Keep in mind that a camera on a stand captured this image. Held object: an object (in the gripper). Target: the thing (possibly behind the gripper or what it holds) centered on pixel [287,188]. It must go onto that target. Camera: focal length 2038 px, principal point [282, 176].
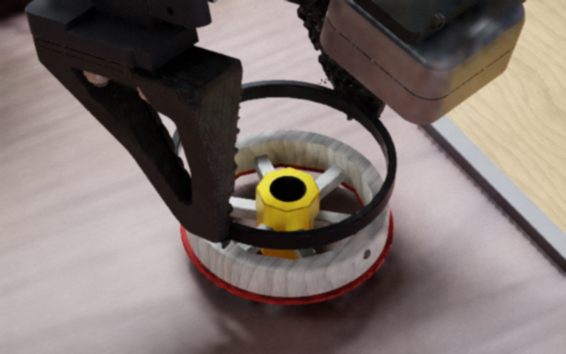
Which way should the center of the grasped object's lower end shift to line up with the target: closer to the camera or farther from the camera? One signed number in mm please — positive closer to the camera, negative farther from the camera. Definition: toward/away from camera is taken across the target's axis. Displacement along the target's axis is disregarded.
2.1
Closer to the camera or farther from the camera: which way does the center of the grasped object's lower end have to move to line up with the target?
Closer
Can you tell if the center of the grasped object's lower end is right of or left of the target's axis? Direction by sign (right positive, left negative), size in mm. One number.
-1.7
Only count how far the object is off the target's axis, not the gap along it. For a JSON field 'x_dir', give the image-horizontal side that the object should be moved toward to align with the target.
right
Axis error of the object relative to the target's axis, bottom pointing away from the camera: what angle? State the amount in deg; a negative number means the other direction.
0
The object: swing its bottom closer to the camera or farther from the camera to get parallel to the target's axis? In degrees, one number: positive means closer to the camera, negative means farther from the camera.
0
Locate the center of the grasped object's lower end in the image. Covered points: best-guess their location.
[282, 168]
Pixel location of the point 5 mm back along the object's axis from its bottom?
[283, 157]
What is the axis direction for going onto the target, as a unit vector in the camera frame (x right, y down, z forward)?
[-0.02, 0.71, 0.70]
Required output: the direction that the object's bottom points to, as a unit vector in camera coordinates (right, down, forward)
[-0.04, 0.72, 0.70]
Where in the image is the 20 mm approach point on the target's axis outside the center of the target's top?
[288, 143]
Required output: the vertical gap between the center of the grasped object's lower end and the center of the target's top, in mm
6.9 mm
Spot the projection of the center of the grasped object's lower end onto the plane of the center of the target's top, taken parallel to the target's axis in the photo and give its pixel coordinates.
[282, 183]
